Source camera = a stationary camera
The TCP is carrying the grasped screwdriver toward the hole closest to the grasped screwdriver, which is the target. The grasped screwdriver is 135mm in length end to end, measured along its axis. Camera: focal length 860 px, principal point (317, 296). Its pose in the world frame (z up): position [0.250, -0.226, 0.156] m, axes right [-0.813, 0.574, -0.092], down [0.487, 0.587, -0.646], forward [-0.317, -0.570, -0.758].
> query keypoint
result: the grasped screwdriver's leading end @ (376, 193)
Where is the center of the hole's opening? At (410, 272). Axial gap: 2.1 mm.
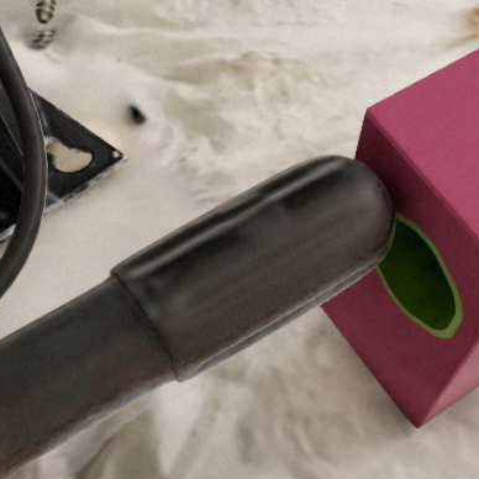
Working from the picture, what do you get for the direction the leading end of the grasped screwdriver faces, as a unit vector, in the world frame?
[-1.00, 0.00, 0.03]
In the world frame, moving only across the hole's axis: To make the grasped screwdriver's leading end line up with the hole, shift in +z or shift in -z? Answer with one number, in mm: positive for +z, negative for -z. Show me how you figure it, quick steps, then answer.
Move down in the image ≈ 14.0 mm, along [-0.01, 0.79, -0.61]
Move away from the camera ≈ 8.7 mm, along [0.01, -0.61, -0.79]
z: 14.0 × -0.61 + 8.7 × -0.79 = -15.4 mm
Answer: -15.4
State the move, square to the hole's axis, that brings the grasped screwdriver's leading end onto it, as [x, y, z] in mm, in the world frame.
[-0.1, 5.8, -15.5]
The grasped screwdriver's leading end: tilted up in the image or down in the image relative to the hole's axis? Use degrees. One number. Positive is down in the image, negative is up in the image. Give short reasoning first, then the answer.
Leading end at (376, 193)
50 mm back along its center line: (97, 359)
If it were straight, that would be at (96, 355)
The difference has a component of 3.4 px down in the image
At about 7.11 px/mm, that's 3.4 / 7.11 = 0.5 mm
Its tail end leans asin(0.5 / 50) = 1° that way, so its leading end points up in the image
Answer: -1
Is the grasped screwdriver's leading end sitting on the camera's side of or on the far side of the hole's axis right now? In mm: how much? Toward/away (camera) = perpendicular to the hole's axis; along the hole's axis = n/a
8.7 mm to the camera's side
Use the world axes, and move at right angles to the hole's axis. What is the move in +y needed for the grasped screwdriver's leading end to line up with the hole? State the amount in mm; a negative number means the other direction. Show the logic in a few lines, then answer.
Move down in the image ≈ 14.0 mm, along [-0.01, 0.79, -0.61]
Move away from the camera ≈ 8.7 mm, along [0.01, -0.61, -0.79]
y: 14.0 × 0.79 + 8.7 × -0.61 = 5.8 mm
Answer: +5.8
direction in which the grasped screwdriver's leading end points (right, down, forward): [0.81, -0.50, 0.30]
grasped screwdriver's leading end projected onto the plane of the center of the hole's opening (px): (386, 187)
